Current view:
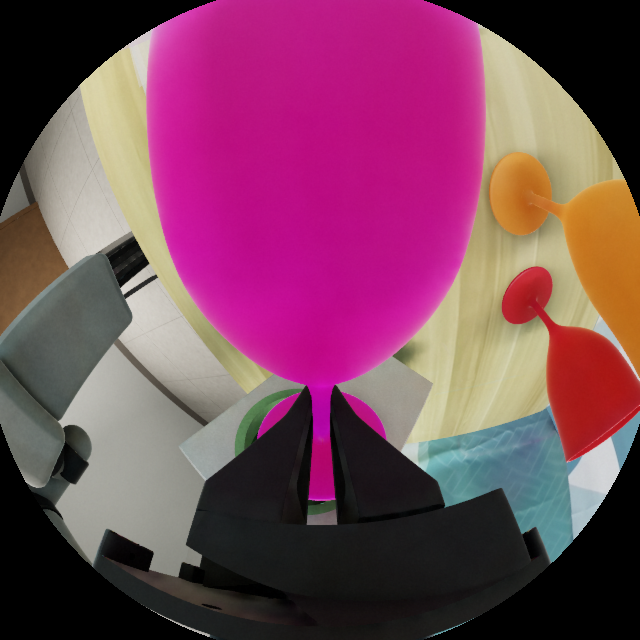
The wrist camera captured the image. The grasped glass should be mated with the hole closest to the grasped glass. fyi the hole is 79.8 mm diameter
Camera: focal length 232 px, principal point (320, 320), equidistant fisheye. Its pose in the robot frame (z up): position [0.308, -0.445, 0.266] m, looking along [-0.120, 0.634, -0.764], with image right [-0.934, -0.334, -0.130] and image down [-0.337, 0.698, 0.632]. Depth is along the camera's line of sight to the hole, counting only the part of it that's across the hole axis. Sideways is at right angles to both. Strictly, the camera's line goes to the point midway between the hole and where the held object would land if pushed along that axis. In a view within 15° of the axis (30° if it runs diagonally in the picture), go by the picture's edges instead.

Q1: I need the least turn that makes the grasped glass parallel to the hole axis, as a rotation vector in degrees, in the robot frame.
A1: [-6, -1, -13]

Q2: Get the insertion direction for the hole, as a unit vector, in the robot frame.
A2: [-0.15, 0.99, 0.00]

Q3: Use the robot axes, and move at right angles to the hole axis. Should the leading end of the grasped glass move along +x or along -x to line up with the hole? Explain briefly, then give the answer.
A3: Move right ≈ -6.4 mm, along [-0.94, -0.14, 0.31]
Move farther from the camera ≈ -1.8 mm, along [-0.31, -0.05, -0.95]
x: -6.4 × -0.94 + -1.8 × -0.31 = 6.6 mm
Answer: +x

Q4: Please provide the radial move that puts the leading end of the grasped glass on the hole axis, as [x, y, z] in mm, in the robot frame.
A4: [6.5, 1.0, -0.3]

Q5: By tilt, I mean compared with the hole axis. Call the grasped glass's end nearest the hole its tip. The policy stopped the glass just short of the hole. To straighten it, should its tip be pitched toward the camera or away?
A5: Its tip should be pitched away from the camera.

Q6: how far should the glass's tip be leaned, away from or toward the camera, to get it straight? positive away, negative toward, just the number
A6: +2°

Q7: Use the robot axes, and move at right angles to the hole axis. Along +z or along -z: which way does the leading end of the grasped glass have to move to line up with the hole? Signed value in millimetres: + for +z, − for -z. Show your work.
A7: Move right ≈ -6.4 mm, along [-0.94, -0.14, 0.31]
Move farther from the camera ≈ -1.8 mm, along [-0.31, -0.05, -0.95]
z: -6.4 × 0.31 + -1.8 × -0.95 = -0.3 mm
Answer: -0.3

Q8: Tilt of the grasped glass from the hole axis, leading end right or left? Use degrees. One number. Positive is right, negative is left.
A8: +14

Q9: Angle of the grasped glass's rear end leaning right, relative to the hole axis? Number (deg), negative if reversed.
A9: -14

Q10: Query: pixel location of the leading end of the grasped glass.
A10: (321, 439)

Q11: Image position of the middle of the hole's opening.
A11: (305, 446)

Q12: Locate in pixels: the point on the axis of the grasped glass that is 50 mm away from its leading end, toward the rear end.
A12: (320, 385)

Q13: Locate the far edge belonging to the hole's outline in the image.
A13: (330, 402)

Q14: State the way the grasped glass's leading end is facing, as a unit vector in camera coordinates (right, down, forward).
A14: [0.01, 0.83, 0.55]

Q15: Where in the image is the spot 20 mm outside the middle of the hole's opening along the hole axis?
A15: (310, 437)

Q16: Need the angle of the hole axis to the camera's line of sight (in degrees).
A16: 19°

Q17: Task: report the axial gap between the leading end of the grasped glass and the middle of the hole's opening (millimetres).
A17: 20.3 mm

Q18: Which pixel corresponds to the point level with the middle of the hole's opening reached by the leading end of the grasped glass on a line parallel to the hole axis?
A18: (315, 449)

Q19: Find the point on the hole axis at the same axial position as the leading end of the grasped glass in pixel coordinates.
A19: (310, 436)

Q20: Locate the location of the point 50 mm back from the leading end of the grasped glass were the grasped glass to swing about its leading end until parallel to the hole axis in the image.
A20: (345, 399)
